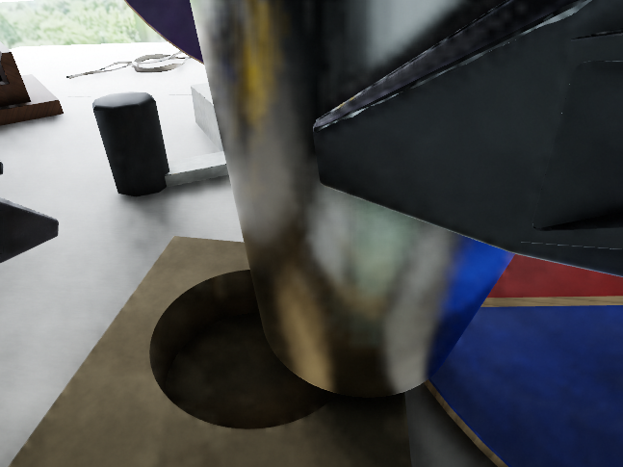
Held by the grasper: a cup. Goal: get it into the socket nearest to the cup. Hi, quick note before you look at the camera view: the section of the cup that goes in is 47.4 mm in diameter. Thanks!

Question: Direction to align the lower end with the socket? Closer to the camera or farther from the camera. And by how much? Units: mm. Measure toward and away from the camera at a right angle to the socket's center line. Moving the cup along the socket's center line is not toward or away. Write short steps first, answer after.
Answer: Lower end at [352, 317], socket at [253, 332]
Gap along the axis ≈ 2.9 mm
Pushed straight in, it lands at [350, 325]
Its miss has a component of 12.8 px farther from the camera
Scale that way ≈ 2.95 px/mm
Offset = 12.8 / 2.95 = 4.3 mm
So: 4.3 mm closer

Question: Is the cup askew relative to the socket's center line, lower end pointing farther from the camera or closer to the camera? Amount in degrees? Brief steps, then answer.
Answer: If it were straight, the cup would be seen about 46° from end-on
It's seen about 42° from end-on
Its upper end leans 46 - 42 = 4° closer to the camera, so its lower end points farther from the camera
So: 4° farther

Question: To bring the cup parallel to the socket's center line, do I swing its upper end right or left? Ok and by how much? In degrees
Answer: 1° right
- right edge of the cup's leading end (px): [447, 321]
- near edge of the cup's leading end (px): [359, 400]
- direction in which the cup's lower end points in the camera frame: [0.06, 0.74, 0.67]
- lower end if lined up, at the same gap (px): [252, 324]
